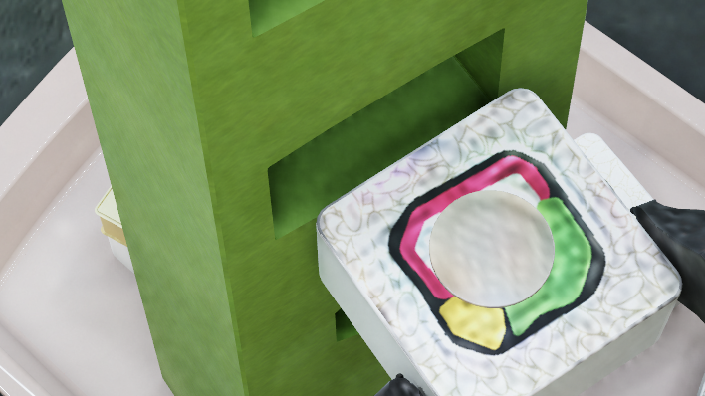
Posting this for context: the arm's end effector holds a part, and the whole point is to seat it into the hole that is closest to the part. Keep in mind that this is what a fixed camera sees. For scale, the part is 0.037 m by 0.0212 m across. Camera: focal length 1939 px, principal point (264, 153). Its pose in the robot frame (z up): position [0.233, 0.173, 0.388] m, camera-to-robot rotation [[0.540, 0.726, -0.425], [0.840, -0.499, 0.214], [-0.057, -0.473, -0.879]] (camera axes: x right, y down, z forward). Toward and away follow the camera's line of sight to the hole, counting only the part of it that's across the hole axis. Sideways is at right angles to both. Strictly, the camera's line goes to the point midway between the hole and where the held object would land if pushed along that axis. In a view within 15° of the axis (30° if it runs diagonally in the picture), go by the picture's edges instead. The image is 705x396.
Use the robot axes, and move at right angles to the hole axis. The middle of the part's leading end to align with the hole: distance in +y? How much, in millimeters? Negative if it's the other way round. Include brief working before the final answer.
Move right ≈ 0.3 mm, along [0.00, 0.96, 0.29]
Move away from the camera ≈ -3.3 mm, along [0.00, 0.29, -0.96]
y: 0.3 × 0.96 + -3.3 × 0.29 = -0.7 mm
So: -0.7
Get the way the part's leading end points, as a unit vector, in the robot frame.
[-1.00, -0.01, 0.08]
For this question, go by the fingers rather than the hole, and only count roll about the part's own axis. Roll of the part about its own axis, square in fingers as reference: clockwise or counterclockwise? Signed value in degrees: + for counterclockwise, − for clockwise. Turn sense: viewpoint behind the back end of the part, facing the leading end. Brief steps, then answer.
Across its leading end, its midline runs from (311, 240) to (517, 110)
Square in the fingers, that would run from (311, 242) to (518, 108)
So it's rolled about 2° clockwise
So: -2
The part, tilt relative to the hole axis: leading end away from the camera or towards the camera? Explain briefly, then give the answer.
If it were straight, the part would be seen about 68° from end-on
It's seen about 73° from end-on
Its back end leans 73 - 68 = 5° away from the camera, so its leading end points towards the camera
So: Towards
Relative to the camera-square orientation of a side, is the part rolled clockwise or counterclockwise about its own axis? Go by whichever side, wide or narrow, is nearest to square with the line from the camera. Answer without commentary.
Clockwise
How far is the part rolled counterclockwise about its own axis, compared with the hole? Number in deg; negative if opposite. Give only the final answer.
2
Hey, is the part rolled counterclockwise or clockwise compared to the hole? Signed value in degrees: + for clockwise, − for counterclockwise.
-2
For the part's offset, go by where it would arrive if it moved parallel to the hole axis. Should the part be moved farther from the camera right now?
No
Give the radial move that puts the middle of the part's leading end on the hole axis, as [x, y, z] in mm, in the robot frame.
[0.0, -0.7, 3.2]
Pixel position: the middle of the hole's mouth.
(387, 135)
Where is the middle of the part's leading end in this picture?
(415, 174)
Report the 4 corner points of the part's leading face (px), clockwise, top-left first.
(310, 215), (523, 80), (512, 137), (313, 264)
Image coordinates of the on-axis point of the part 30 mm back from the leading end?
(540, 340)
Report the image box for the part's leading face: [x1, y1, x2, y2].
[310, 80, 523, 264]
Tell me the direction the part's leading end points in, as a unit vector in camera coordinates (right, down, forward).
[-0.55, -0.76, 0.35]
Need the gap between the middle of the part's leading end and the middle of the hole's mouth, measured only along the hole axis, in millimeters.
6.1 mm
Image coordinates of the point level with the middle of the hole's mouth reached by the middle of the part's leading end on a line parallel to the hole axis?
(391, 143)
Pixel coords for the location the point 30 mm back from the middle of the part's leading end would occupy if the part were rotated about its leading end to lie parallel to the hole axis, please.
(541, 334)
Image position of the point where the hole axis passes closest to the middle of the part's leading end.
(412, 166)
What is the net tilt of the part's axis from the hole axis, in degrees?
5 degrees
